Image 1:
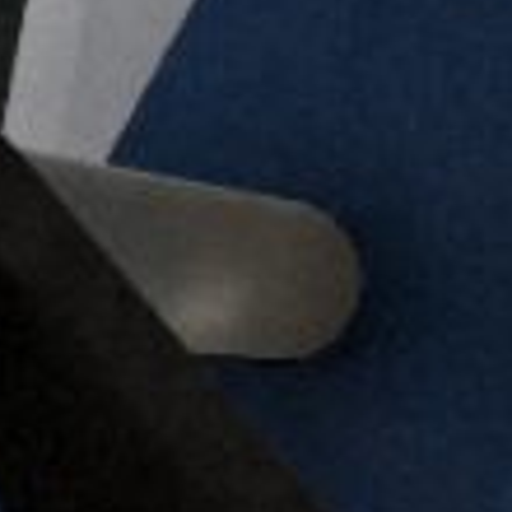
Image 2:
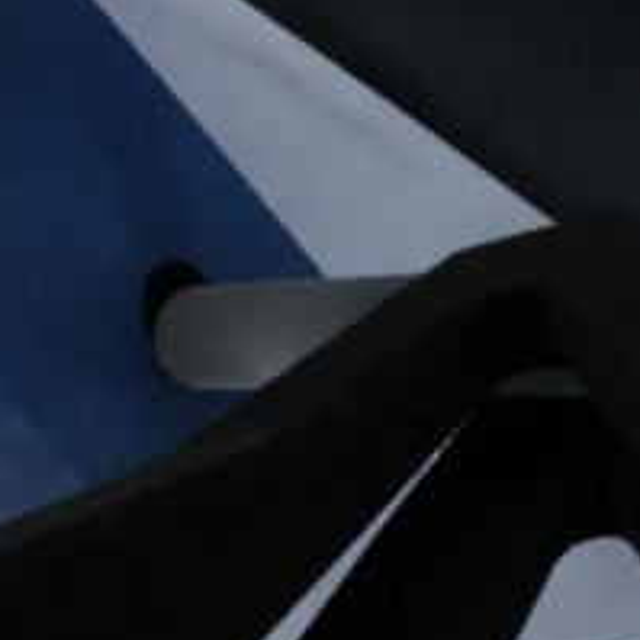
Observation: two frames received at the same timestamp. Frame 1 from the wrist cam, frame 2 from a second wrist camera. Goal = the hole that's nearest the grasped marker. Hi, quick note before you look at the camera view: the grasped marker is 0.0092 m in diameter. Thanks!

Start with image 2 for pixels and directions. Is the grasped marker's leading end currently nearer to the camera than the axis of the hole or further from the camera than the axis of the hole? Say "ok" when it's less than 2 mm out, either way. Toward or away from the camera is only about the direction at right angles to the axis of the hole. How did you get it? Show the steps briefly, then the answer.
Image 2: leading end at (189, 337), hole at (181, 313)
Image 1: leading end at (297, 281), hole at (275, 285)
Let g be the gap along the axis, d the offset away from image 2's camera, and s the offset downward in image 2
s ≈ 2.3 mm
In image 2 it looks 0.2 mm out along the axis: 0.73 g + 0.68 d - 0.01 s = 0.2
In image 1 it looks -0.5 mm across the axis (down is positive): -0.89 d - 0.45 s = -0.5
Solving: g = 0.9 mm, d = -0.6 mm
So: ok
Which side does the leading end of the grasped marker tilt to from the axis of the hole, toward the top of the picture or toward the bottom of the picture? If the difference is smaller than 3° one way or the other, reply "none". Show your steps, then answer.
Leading end at (189, 337)
10 mm back along its center line: (265, 335)
If it were straight, that would be at (272, 319)
The difference has a component of 13.7 px toward the bottom of the picture
At about 11.57 px/mm, that's 13.7 / 11.57 = 1.2 mm
Its rear end leans asin(1.2 / 10) = 7° that way, so its leading end points toward the top of the picture
So: up
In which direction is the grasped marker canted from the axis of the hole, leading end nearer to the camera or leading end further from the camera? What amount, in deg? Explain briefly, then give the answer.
Leading end at (189, 337)
10 mm back along its center line: (265, 335)
If it were straight, that would be at (272, 319)
The difference has a component of 8.7 px nearer to the camera
At about 7.36 px/mm, that's 8.7 / 7.36 = 1.2 mm
Its rear end leans asin(1.2 / 10) = 7° that way, so its leading end points further from the camera
So: further, 7°
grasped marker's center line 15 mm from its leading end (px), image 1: (147, 260)
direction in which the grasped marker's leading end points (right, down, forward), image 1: [0.67, 0.14, 0.73]
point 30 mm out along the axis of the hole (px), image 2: (455, 251)
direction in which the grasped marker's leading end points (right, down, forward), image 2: [-0.65, -0.02, 0.76]
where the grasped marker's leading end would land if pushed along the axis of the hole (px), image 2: (183, 338)
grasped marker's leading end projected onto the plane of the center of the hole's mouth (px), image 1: (306, 283)
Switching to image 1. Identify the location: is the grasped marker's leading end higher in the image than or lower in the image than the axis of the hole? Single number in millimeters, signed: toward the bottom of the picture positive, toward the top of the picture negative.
-0.5
